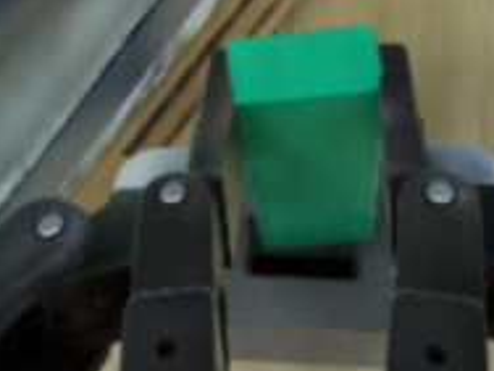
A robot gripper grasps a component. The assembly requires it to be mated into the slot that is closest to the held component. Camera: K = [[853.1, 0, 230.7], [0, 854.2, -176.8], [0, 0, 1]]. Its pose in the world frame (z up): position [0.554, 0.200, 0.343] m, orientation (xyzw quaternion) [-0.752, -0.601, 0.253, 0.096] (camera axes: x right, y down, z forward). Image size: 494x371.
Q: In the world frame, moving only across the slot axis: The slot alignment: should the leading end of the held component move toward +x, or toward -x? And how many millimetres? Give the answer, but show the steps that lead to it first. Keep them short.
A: Move to the right ≈ -3.3 mm, along [0.20, 0.96, -0.19]
Move further from the camera ≈ -6.9 mm, along [-0.96, 0.15, -0.25]
x: -3.3 × 0.2 + -6.9 × -0.96 = 6.0 mm
So: 6.0 mm +x
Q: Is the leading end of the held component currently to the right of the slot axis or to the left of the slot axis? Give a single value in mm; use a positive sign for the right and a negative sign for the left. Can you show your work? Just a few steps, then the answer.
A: Leading end at (314, 217), slot at (302, 246)
Gap along the axis ≈ 1.5 mm
Pushed straight in, it lands at (314, 219)
Its miss has a component of 12.3 px to the right
Scale that way ≈ 3.73 px/mm
Offset = 12.3 / 3.73 = 3.3 mm
So: 3.3
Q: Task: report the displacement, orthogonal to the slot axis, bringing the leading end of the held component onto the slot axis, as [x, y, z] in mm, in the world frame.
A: [6.0, -4.2, 2.3]
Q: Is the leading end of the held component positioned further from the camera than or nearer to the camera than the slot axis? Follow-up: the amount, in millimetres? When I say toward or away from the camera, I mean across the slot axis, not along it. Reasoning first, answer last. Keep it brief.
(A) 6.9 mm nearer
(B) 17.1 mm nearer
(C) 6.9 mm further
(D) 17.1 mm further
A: Leading end at (314, 217), slot at (302, 246)
Gap along the axis ≈ 1.5 mm
Pushed straight in, it lands at (314, 219)
Its miss has a component of 27.4 px further from the camera
Scale that way ≈ 3.96 px/mm
Offset = 27.4 / 3.96 = 6.9 mm
So: C
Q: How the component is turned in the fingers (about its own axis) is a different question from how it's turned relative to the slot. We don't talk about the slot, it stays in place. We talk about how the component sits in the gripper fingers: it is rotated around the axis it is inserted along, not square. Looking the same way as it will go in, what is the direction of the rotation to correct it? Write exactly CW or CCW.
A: CW
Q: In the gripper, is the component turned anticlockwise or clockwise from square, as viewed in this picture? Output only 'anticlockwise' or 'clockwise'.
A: anticlockwise
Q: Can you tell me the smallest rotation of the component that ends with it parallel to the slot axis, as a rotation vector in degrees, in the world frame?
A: [-2, 1, 0]
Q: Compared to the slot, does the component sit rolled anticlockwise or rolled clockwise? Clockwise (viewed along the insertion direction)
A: anticlockwise
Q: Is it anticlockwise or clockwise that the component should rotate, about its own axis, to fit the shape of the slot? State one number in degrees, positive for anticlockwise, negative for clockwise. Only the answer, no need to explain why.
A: -7
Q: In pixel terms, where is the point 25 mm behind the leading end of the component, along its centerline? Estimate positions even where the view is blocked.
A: (312, 184)
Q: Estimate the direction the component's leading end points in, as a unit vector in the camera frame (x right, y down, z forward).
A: [0.09, 0.67, 0.74]
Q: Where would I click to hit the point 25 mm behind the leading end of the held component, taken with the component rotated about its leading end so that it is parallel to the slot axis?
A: (315, 185)
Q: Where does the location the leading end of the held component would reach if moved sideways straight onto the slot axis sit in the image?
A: (302, 244)
